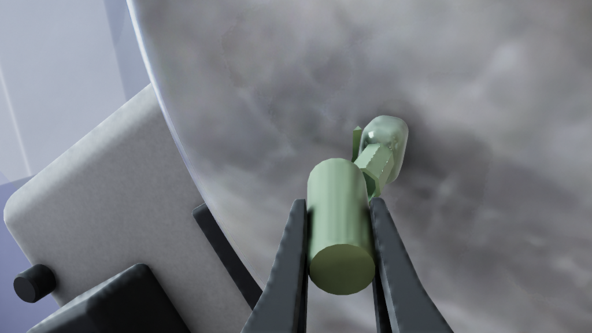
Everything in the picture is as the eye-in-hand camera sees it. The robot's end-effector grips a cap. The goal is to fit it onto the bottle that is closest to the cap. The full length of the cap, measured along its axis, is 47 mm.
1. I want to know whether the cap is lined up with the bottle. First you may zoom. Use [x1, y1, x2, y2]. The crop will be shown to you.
[210, 100, 410, 300]
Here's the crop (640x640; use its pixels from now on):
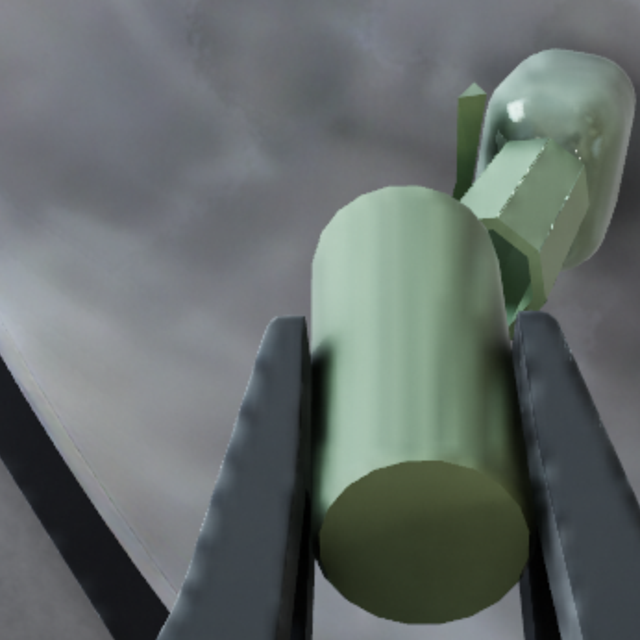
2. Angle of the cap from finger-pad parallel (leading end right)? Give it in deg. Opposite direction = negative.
0
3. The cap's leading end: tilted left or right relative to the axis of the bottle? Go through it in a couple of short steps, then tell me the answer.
Leading end at (404, 267)
30 mm back along its center line: (415, 423)
If it were straight, that would be at (328, 364)
The difference has a component of 84.6 px right
At about 10.57 px/mm, that's 84.6 / 10.57 = 8.0 mm
Its back end leans asin(8.0 / 30) = 15° that way, so its leading end points left
Answer: left
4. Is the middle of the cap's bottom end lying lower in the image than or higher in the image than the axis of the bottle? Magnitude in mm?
higher, 3.4 mm
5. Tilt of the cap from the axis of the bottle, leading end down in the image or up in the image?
up
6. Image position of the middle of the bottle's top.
(478, 281)
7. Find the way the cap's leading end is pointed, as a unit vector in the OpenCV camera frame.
[0.05, -0.45, 0.89]
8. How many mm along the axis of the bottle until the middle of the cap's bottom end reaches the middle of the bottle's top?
7.5 mm
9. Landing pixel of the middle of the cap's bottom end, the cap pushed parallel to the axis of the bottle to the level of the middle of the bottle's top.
(419, 247)
